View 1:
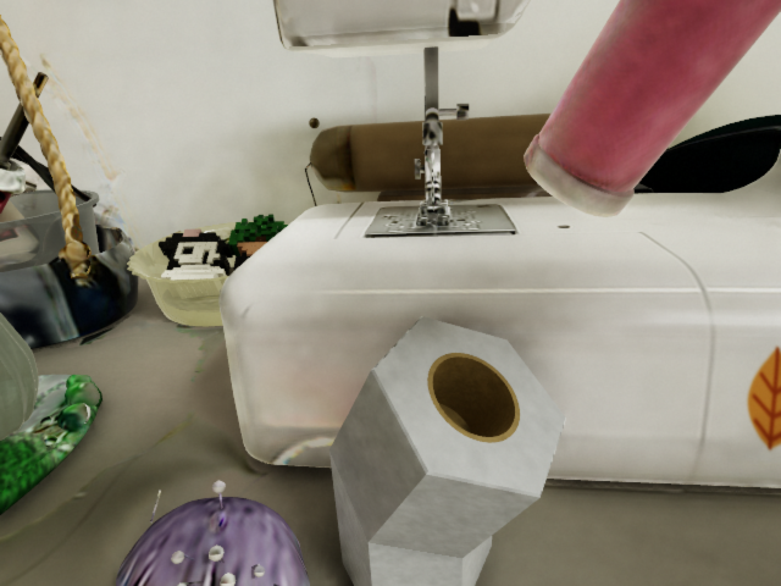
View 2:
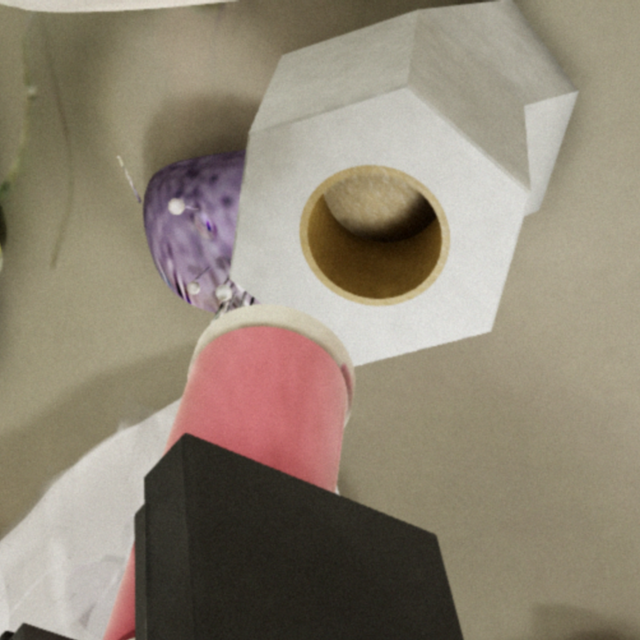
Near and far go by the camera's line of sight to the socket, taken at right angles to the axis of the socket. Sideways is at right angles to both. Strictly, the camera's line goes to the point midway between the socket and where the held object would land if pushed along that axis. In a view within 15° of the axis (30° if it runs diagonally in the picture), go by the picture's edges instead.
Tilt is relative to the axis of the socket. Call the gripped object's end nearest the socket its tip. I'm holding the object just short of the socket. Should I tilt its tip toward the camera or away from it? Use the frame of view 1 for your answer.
Toward the camera.
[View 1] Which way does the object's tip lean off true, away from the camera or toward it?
Away
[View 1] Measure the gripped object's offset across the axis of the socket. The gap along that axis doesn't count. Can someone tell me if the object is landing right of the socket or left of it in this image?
It's landing left of it.
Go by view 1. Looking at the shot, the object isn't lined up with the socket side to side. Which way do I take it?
Right
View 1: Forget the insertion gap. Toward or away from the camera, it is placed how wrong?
Too far away from the camera
